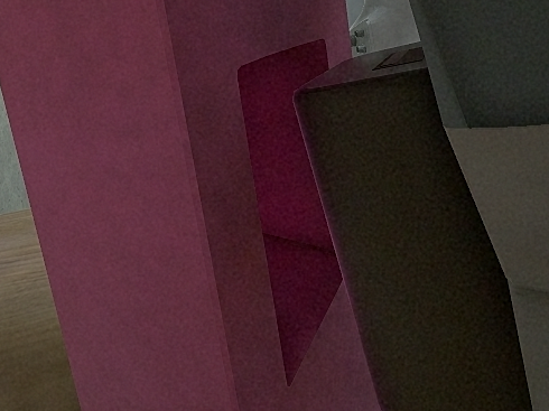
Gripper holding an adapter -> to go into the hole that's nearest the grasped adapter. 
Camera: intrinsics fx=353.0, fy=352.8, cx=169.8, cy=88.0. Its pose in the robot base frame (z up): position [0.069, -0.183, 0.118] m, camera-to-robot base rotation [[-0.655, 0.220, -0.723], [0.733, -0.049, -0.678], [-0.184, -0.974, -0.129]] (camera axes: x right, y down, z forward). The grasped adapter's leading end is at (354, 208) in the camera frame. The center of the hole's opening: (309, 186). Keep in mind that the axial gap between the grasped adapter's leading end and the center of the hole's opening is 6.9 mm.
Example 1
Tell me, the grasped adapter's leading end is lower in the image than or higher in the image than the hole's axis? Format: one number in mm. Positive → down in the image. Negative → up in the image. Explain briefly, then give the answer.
Leading end at (354, 208), hole at (309, 186)
Gap along the axis ≈ 6.9 mm
Pushed straight in, it lands at (309, 200)
Its miss has a component of 14.3 px down in the image
Scale that way ≈ 6.2 px/mm
Offset = 14.3 / 6.2 = 2.3 mm
=> 2.3
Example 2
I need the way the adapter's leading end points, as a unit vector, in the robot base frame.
[0.02, -0.99, -0.13]
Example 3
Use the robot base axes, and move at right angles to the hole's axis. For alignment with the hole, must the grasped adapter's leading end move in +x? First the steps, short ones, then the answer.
Move down in the image ≈ -2.3 mm, along [0.47, 0.00, -0.88]
Move away from the camera ≈ -0.2 mm, along [-0.88, 0.00, -0.47]
x: -2.3 × 0.47 + -0.2 × -0.88 = -0.9 mm
=> no
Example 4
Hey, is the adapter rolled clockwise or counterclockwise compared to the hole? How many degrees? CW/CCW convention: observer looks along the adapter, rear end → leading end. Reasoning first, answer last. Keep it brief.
Across its leading end, its midline runs from (316, 73) to (390, 339)
Matched to the hole, that would run from (317, 73) to (390, 339)
So it's rolled about 0°
=> 0°
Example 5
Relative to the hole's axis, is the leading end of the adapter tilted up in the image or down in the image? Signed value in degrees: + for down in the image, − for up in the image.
7
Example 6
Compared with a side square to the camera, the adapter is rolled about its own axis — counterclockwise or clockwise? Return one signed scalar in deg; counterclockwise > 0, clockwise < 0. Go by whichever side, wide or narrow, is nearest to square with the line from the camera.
27
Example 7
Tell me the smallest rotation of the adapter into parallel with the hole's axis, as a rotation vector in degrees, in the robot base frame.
[-8, 0, -1]
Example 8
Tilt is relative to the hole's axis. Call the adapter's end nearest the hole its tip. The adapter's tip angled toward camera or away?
away
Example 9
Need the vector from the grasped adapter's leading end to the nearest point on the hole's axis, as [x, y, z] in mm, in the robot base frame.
[-0.9, 0.0, 2.2]
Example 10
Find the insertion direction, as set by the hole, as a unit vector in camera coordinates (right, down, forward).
[-0.73, 0.05, 0.68]
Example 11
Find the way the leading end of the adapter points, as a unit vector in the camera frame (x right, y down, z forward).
[-0.71, 0.18, 0.67]
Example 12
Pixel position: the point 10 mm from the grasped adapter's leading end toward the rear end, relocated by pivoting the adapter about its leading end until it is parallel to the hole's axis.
(436, 222)
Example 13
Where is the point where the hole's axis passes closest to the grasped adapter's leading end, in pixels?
(354, 192)
